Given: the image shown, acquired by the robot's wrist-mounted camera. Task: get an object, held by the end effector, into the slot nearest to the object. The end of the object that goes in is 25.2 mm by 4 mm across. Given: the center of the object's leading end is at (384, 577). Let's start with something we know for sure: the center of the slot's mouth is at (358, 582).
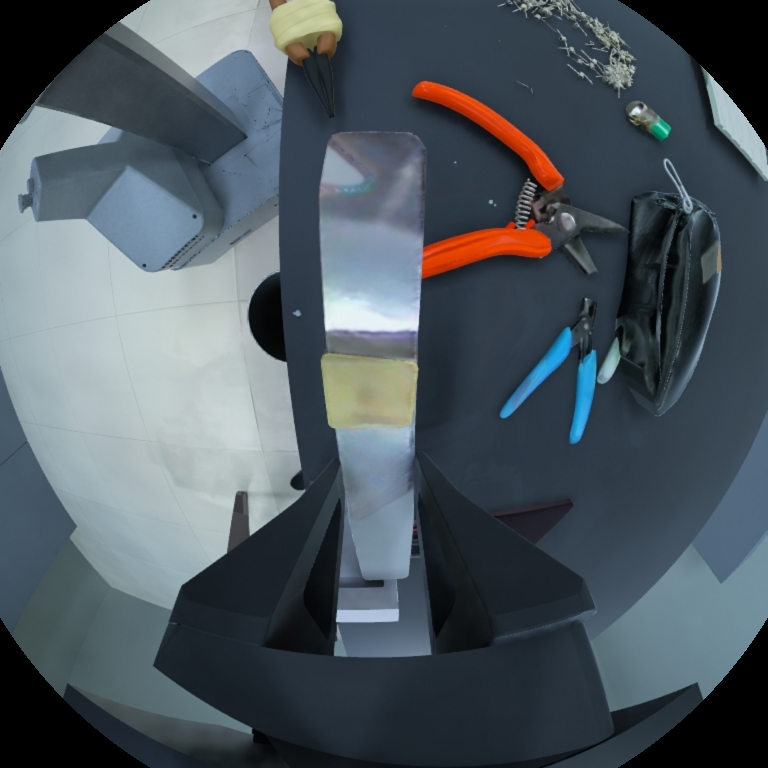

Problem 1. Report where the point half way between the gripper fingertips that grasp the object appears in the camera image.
(378, 467)
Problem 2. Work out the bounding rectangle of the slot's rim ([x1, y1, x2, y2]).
[332, 576, 384, 587]
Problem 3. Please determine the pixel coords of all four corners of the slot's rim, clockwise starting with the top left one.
(333, 576), (383, 576), (384, 587), (332, 587)
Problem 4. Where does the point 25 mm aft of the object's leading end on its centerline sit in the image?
(383, 555)
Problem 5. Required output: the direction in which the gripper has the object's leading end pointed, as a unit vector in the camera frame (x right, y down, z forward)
[0.02, 0.89, 0.46]
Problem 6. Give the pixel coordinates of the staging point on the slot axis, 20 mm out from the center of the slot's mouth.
(355, 564)
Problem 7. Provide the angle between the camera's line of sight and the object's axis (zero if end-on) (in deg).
27
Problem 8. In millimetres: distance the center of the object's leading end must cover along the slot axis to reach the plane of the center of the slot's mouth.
2 mm
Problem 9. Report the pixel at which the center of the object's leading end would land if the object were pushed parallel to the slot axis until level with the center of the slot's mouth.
(384, 579)
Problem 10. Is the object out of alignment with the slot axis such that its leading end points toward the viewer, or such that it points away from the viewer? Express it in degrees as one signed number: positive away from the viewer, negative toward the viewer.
3
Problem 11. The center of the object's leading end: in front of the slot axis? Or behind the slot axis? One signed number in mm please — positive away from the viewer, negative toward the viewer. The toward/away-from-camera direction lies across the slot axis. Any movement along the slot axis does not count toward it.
1
